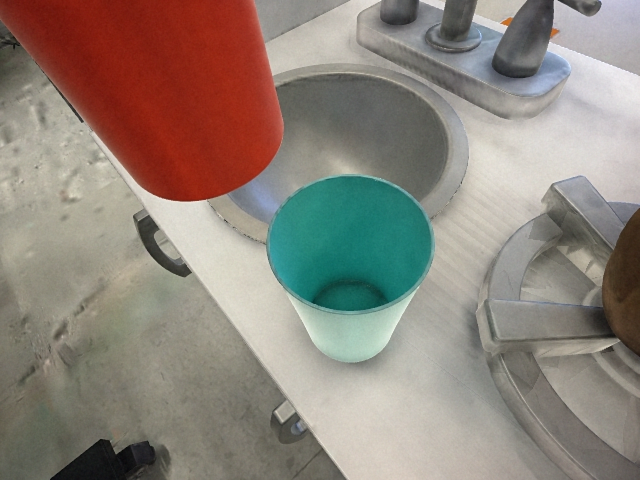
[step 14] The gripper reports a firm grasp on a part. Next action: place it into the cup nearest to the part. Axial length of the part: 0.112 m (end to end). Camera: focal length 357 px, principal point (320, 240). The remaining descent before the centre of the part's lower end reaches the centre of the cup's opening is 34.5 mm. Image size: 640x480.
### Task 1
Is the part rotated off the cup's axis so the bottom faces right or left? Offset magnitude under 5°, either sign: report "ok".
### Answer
ok
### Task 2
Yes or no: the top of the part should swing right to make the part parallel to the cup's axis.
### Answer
yes
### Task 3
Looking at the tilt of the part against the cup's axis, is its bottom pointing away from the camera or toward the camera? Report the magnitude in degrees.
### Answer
away, 1°
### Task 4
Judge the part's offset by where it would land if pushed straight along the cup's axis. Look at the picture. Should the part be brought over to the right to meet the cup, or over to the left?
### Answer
right
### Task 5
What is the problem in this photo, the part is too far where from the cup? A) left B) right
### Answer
A
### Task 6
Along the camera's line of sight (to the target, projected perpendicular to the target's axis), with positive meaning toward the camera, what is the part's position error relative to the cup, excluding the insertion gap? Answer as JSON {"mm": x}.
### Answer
{"mm": -9.2}
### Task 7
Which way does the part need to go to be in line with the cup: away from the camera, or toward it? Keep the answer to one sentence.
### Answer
It needs to go toward the camera.
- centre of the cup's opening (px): (348, 235)
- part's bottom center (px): (208, 143)
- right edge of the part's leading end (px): (283, 125)
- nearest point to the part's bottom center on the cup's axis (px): (348, 144)
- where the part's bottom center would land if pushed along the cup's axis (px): (246, 231)
